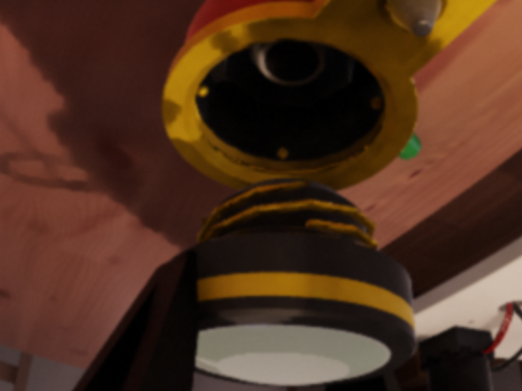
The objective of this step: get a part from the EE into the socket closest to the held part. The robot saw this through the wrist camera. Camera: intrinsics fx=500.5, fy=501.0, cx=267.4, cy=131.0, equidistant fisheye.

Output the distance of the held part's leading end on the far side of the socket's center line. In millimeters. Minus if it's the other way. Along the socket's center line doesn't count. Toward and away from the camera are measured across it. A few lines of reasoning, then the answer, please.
Leading end at [288, 212], socket at [289, 124]
Gap along the axis ≈ 8.1 mm
Pushed straight in, it lands at [288, 184]
Its miss has a component of 59.7 px away from the camera
Scale that way ≈ 2.83 px/mm
Offset = 59.7 / 2.83 = 21.1 mm
=> +21.1
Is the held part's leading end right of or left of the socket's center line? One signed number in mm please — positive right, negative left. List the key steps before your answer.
Leading end at [288, 212], socket at [289, 124]
Gap along the axis ≈ 8.1 mm
Pushed straight in, it lands at [288, 184]
Its miss has a component of 1.1 px left
Scale that way ≈ 4.46 px/mm
Offset = 1.1 / 4.46 = 0.2 mm
=> -0.2
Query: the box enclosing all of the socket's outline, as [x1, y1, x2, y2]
[185, 41, 394, 185]
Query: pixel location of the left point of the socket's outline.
[185, 124]
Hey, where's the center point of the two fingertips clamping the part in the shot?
[273, 305]
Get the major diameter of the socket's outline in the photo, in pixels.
209 px
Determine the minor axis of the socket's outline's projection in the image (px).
144 px
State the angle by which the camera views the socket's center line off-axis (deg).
47°
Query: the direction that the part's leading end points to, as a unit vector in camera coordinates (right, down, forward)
[0.05, -0.74, 0.67]
